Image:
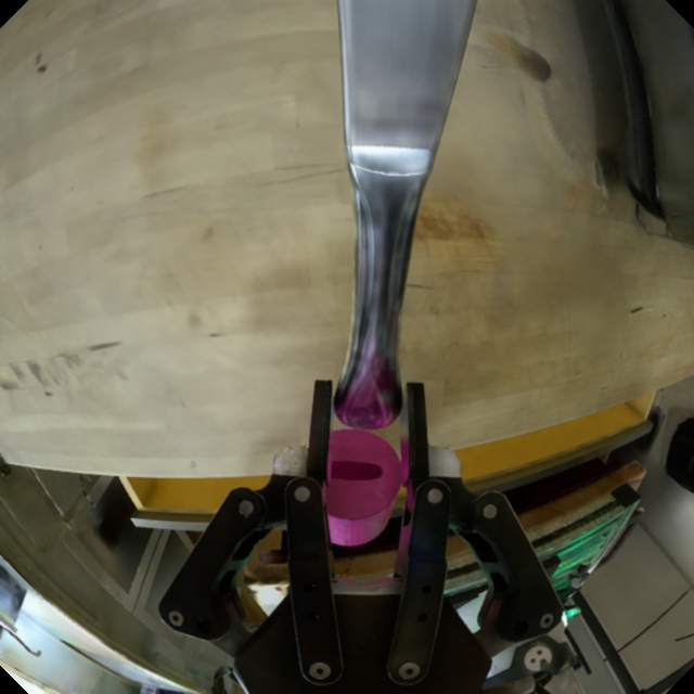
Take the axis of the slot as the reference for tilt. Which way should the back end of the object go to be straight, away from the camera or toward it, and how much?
Away from the camera, 14 degrees.
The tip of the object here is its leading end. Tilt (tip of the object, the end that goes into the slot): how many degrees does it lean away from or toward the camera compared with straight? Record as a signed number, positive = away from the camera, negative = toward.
14°
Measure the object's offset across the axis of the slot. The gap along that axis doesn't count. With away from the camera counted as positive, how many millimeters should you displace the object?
-13.4 mm
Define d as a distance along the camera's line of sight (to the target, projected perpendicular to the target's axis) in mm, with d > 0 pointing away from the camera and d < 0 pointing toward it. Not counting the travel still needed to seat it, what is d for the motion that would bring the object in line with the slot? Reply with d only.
-13.4
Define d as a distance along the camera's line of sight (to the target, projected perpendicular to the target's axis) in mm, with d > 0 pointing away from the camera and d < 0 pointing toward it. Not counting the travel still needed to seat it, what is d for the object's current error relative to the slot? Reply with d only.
13.4
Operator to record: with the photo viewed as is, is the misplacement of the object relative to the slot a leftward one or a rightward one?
Rightward
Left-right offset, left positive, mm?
-5.7 mm
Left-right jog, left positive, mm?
5.7 mm
